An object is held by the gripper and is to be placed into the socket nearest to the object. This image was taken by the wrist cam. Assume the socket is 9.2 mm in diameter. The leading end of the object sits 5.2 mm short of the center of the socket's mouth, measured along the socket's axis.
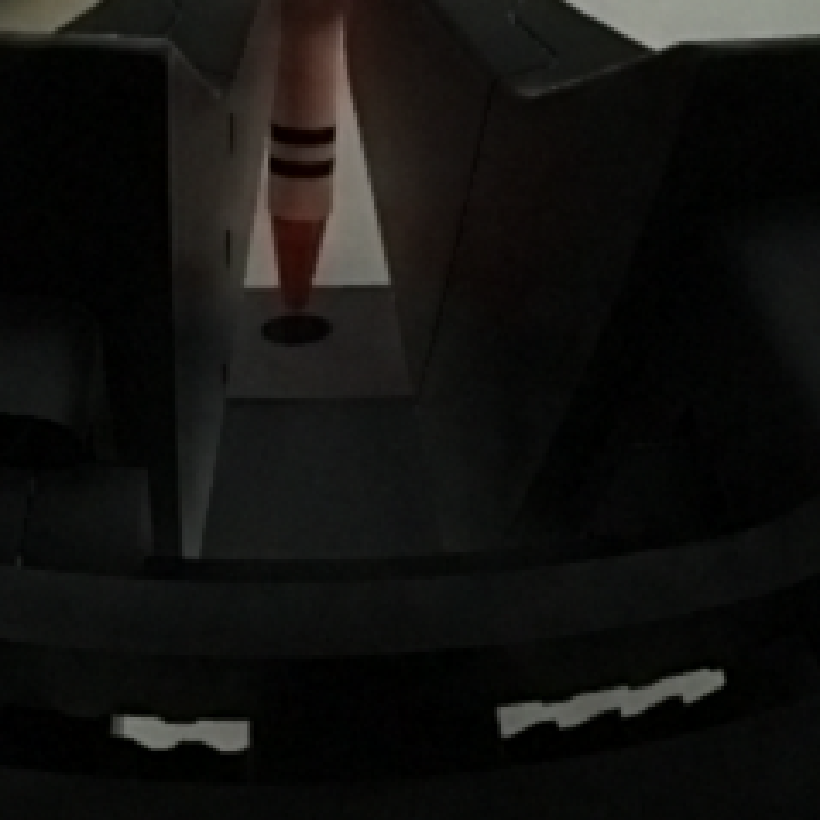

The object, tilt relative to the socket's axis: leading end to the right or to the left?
left
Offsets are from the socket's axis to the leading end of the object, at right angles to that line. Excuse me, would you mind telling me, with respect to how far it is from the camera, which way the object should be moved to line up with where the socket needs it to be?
Farther from the camera
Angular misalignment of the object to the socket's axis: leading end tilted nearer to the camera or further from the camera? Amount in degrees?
1° further
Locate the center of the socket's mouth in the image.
(296, 329)
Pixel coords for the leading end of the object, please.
(294, 306)
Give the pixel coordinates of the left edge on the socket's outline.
(260, 330)
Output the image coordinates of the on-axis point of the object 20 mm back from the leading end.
(301, 156)
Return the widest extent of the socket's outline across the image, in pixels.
72
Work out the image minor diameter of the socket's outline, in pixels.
31
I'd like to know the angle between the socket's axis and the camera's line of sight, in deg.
63
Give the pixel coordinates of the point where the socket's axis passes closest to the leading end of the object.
(294, 293)
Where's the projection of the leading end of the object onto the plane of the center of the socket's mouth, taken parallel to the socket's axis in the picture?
(296, 342)
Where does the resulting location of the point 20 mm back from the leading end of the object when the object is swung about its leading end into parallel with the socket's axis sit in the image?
(285, 155)
